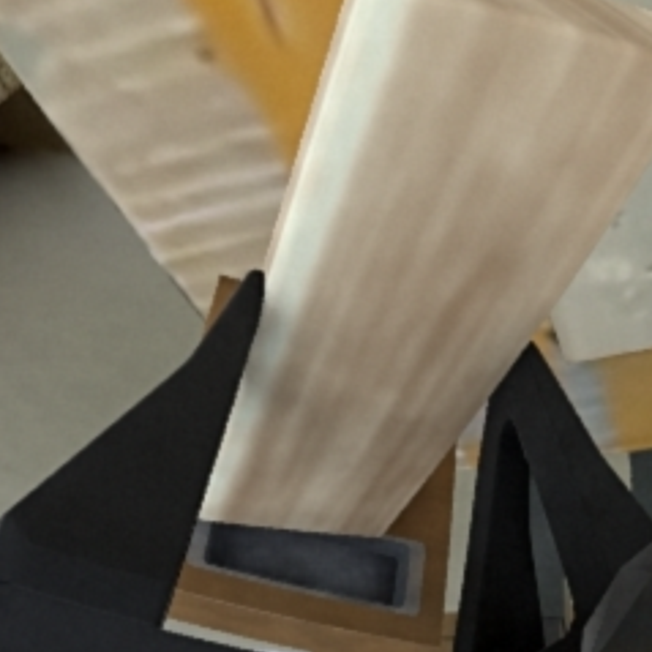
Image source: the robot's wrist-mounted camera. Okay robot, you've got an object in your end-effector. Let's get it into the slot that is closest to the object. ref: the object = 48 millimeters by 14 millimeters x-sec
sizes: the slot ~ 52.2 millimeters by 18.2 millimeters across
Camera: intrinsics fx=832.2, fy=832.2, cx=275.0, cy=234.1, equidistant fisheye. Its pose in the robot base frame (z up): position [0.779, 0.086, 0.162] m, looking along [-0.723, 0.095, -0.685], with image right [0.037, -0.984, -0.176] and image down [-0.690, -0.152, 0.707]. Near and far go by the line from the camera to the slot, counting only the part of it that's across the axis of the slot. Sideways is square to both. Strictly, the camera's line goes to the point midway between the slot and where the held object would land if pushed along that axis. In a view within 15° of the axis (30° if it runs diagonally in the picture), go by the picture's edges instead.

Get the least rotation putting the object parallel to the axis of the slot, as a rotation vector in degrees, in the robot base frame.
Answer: [0, -2, 0]
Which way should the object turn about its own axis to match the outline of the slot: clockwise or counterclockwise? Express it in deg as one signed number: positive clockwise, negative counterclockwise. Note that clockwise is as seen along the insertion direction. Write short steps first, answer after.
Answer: Across its leading end, its midline runs from [197, 495] to [380, 515]
Matched to the slot, that would run from [199, 483] to [379, 527]
So it's rolled about 9° counterclockwise
Answer: 9
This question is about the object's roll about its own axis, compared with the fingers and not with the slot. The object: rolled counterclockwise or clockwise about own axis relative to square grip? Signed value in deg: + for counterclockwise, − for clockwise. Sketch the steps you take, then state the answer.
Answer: Across its leading end, its midline runs from [197, 495] to [380, 515]
Square in the fingers, that would run from [199, 483] to [379, 527]
So it's rolled about 8° counterclockwise
Answer: 8
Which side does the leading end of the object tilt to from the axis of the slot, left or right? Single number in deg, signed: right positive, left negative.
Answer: 1
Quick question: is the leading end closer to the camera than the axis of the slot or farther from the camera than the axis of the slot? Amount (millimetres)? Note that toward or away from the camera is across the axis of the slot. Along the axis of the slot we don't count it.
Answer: 7.9 mm farther
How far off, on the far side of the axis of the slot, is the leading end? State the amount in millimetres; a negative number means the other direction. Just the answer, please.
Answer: 7.9
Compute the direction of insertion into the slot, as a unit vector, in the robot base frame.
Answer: [-0.98, 0.18, 0.00]
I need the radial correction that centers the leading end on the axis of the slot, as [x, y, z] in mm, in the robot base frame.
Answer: [-1.3, -7.3, 11.4]
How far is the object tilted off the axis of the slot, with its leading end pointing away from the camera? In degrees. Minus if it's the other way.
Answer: -1
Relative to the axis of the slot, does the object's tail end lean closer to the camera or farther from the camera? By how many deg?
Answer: 1° farther
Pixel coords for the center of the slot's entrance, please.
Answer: [310, 555]
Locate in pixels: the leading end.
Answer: [290, 506]
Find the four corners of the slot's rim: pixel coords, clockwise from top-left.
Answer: [217, 498], [411, 544], [404, 609], [201, 562]
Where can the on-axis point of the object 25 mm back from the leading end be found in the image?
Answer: [315, 462]
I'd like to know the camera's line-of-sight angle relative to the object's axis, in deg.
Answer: 28
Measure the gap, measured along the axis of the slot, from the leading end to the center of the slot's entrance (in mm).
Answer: 1.3
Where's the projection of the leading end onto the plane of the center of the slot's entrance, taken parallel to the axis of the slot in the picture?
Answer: [289, 508]
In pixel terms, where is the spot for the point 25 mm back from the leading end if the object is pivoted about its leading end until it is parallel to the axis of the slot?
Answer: [315, 465]
